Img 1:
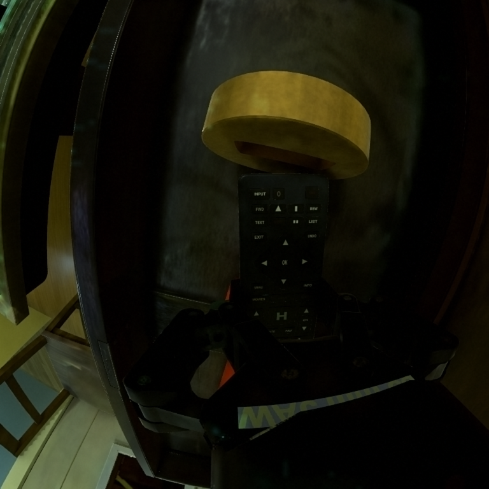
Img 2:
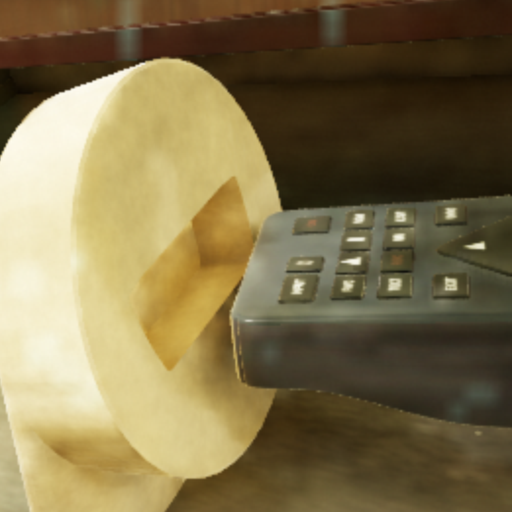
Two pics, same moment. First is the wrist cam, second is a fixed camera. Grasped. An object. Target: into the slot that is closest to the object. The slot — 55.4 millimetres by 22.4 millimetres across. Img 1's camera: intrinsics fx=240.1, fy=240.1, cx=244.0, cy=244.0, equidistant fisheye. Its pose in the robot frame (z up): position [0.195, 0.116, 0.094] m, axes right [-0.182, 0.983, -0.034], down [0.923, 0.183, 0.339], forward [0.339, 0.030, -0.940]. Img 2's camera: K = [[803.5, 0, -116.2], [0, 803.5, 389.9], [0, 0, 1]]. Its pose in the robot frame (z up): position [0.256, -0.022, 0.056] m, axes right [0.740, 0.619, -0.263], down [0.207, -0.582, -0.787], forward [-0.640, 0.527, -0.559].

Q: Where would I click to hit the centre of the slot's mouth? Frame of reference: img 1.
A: x=283, y=156

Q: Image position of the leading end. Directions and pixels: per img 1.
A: x=282, y=172

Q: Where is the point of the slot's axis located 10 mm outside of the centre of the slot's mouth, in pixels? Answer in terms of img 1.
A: x=280, y=172

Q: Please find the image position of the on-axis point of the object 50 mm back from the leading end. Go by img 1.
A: x=281, y=254

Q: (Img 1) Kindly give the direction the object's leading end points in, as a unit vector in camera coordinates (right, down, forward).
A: [-0.02, -0.96, -0.28]

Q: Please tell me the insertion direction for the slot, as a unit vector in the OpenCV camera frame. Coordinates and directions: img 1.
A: [0.18, -0.98, -0.08]

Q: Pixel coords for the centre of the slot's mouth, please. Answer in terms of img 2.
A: x=200, y=271

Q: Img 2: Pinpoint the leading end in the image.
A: x=248, y=297

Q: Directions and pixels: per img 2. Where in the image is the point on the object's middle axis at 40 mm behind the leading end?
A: x=471, y=291

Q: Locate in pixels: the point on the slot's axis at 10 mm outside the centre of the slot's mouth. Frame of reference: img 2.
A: x=244, y=265

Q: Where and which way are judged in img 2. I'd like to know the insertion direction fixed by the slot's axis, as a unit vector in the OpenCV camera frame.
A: [-0.64, 0.01, 0.77]

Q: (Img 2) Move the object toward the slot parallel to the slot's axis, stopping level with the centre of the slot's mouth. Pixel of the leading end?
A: x=216, y=300

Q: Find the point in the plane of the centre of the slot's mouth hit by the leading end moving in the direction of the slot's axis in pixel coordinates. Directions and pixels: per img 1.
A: x=284, y=161

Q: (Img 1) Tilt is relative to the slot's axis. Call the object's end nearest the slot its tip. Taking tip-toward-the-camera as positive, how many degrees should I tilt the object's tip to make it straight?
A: -13 degrees

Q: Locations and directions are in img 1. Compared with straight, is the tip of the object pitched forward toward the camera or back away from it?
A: The tip is pitched forward toward the camera.

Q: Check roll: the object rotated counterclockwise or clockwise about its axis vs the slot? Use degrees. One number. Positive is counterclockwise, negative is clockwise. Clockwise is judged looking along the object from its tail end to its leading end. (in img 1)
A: -2

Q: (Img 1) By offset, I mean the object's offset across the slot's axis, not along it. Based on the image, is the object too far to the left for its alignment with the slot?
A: No

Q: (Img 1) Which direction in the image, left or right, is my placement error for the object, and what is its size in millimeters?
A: Right, 0.9 mm

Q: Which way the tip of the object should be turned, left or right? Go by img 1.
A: It should be turned to the right.

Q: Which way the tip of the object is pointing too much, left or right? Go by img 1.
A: It points too much to the left.

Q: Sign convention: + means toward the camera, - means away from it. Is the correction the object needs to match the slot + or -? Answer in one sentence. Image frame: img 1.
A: The correction is +.

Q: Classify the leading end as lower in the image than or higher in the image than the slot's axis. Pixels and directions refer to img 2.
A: lower

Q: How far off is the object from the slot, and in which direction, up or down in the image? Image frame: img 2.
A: 7.0 mm down
